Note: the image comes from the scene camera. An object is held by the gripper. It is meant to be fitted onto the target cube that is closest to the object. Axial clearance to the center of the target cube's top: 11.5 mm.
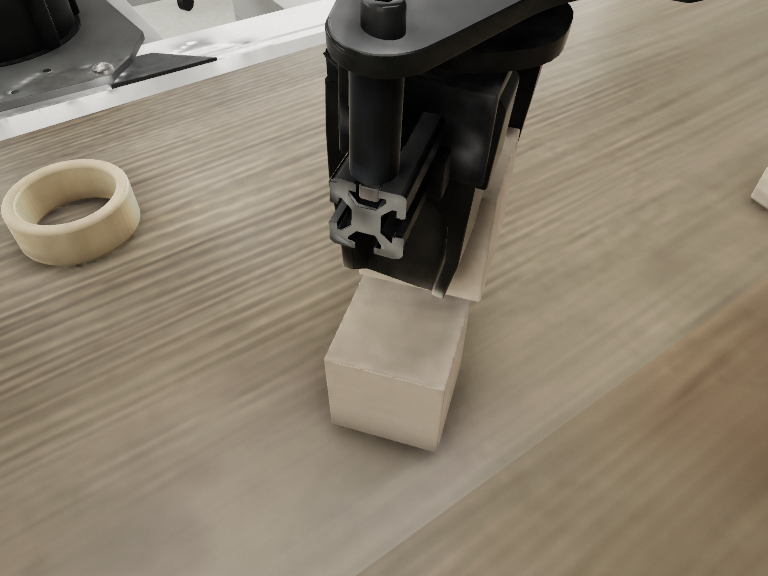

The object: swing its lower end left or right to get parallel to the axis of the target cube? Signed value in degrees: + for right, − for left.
-0.1
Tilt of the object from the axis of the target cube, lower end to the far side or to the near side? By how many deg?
0.5° to the near side
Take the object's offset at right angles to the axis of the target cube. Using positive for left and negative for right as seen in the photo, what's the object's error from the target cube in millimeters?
-6.9 mm
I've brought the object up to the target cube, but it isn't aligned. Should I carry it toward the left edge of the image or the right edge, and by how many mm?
The left edge, 6.9 mm
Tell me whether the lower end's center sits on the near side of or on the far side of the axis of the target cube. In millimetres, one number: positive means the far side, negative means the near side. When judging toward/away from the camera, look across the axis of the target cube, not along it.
15.9
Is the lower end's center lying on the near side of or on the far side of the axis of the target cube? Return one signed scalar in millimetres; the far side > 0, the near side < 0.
15.9
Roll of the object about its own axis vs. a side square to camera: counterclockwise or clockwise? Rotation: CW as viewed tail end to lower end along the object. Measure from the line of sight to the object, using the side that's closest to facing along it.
Clockwise
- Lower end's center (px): [434, 248]
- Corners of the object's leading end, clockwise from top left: [395, 201], [503, 224], [479, 303], [358, 274]
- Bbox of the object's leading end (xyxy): [358, 201, 503, 303]
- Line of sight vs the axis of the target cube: 39.4°
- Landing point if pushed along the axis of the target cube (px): [431, 281]
